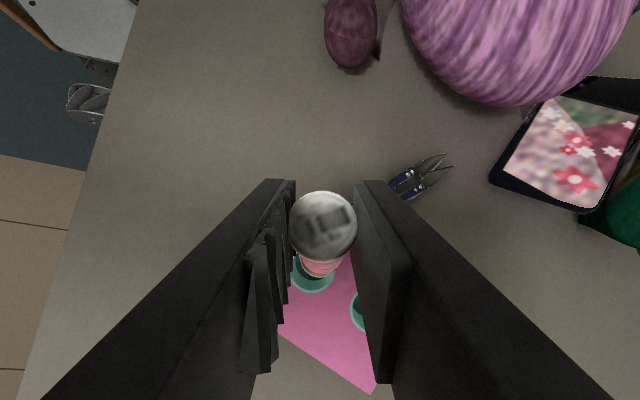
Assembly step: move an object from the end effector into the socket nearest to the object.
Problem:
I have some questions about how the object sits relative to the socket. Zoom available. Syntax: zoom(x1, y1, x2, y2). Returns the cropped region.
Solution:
zoom(200, 140, 460, 400)
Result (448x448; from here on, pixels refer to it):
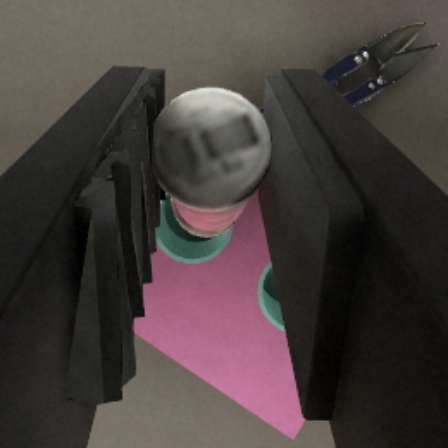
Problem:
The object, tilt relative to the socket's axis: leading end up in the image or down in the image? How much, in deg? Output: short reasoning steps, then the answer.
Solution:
Leading end at (207, 199)
50 mm back along its center line: (211, 155)
If it were straight, that would be at (190, 265)
The difference has a component of 104.9 px up in the image
At about 5.66 px/mm, that's 104.9 / 5.66 = 18.5 mm
Its back end leans asin(18.5 / 50) = 22° that way, so its leading end points down in the image
=> Down, 22°
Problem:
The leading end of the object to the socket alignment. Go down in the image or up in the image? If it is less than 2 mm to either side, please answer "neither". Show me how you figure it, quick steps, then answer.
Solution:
Leading end at (207, 199), socket at (192, 221)
Gap along the axis ≈ 6.0 mm
Pushed straight in, it lands at (209, 194)
Its miss has a component of 27.2 px up in the image
Scale that way ≈ 3.27 px/mm
Offset = 27.2 / 3.27 = 8.3 mm
=> Down
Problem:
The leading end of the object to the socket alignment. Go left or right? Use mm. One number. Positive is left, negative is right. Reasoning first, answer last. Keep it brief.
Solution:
Leading end at (207, 199), socket at (192, 221)
Gap along the axis ≈ 6.0 mm
Pushed straight in, it lands at (209, 194)
Its miss has a component of 16.6 px right
Scale that way ≈ 3.26 px/mm
Offset = 16.6 / 3.26 = 5.1 mm
=> 5.1
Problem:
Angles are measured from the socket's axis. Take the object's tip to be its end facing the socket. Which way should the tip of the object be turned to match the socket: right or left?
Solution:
Right
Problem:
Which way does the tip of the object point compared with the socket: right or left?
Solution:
Left
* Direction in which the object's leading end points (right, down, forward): [-0.01, 0.37, 0.93]
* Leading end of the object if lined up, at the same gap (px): (190, 227)
